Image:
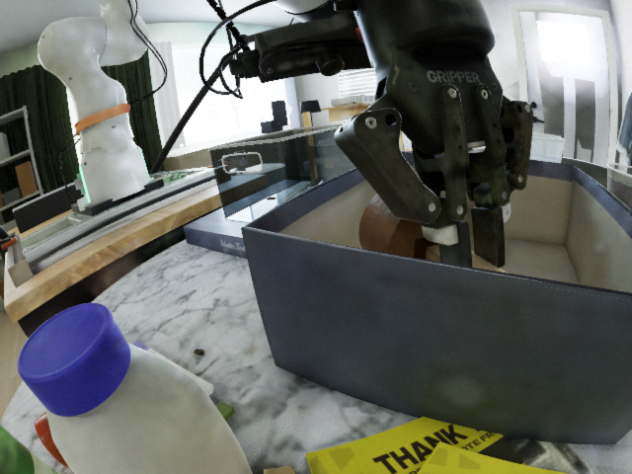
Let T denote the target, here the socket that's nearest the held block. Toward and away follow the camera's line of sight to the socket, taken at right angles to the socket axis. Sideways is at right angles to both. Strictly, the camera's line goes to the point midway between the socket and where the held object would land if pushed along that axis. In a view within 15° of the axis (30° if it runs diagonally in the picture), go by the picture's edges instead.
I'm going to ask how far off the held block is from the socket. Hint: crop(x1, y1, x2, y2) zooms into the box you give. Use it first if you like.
crop(380, 210, 480, 310)
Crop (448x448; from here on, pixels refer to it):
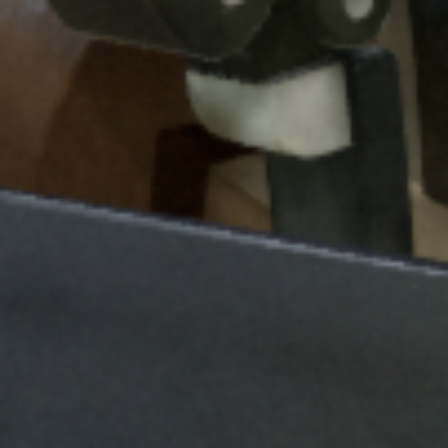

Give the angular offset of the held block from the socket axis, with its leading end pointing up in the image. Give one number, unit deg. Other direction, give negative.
0

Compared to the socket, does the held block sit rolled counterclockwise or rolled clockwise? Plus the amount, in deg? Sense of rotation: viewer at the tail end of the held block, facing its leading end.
3° counterclockwise

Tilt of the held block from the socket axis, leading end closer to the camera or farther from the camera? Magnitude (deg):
1° closer

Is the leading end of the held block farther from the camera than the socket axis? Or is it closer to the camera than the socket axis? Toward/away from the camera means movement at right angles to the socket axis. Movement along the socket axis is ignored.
farther

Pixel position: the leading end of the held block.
[266, 189]

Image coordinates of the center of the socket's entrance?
[222, 164]

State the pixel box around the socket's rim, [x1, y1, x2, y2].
[147, 103, 294, 228]

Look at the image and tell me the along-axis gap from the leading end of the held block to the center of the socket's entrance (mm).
3

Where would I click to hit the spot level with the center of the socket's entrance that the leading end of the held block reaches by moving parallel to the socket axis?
[253, 180]

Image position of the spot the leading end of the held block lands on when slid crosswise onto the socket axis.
[236, 173]

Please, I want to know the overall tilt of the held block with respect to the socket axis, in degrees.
1
